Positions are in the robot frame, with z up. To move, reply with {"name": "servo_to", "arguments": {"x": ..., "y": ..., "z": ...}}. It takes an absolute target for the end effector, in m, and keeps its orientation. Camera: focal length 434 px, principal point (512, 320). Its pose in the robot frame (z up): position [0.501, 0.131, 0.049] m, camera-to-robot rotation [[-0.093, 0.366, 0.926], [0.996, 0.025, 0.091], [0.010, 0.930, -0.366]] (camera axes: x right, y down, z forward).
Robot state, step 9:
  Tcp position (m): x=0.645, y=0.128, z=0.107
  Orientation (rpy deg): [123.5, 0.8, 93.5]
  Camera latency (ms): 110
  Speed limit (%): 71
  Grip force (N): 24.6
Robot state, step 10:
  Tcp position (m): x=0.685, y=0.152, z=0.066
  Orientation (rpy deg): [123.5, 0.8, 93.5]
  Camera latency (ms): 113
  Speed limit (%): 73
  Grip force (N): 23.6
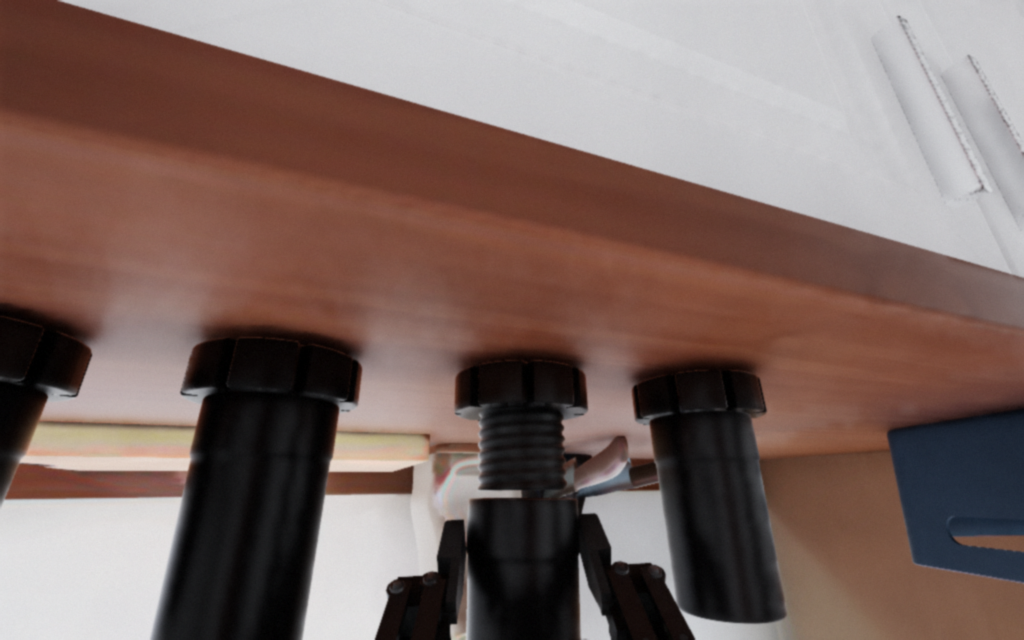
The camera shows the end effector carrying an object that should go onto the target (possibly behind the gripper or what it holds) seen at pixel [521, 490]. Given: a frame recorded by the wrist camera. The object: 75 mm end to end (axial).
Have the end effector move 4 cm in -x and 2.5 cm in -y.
{"name": "servo_to", "arguments": {"x": 0.645, "y": 0.127, "z": 0.066}}
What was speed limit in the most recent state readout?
73%
